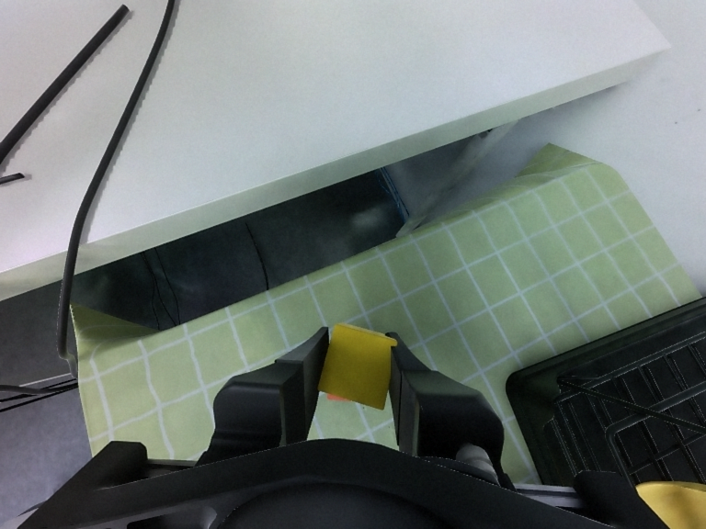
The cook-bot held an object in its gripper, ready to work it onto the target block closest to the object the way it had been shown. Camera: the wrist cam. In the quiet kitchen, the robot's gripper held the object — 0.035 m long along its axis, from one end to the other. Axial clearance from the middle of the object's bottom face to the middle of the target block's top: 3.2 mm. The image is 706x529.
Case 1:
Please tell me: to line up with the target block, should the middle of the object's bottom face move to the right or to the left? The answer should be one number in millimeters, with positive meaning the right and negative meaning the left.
-2

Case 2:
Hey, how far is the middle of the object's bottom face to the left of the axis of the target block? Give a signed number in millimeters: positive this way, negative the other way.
-2

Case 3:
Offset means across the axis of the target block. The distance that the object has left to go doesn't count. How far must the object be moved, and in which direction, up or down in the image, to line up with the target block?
12 mm down

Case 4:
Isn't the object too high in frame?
Yes

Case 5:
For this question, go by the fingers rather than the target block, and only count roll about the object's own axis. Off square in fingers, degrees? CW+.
+12°

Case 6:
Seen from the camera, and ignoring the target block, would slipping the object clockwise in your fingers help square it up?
No

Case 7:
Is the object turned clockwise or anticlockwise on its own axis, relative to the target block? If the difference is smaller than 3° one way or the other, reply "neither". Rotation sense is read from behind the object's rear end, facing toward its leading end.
clockwise

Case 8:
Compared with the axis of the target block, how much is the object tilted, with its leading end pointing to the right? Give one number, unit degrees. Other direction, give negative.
7

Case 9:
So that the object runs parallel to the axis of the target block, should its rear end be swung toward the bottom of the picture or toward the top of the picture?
down
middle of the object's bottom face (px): (359, 354)
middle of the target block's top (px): (356, 373)
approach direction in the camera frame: [-0.06, 0.20, 0.98]
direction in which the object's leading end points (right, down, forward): [0.05, 0.23, 0.97]
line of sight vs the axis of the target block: 15°
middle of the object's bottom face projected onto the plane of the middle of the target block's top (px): (359, 353)
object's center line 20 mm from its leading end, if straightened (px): (362, 361)
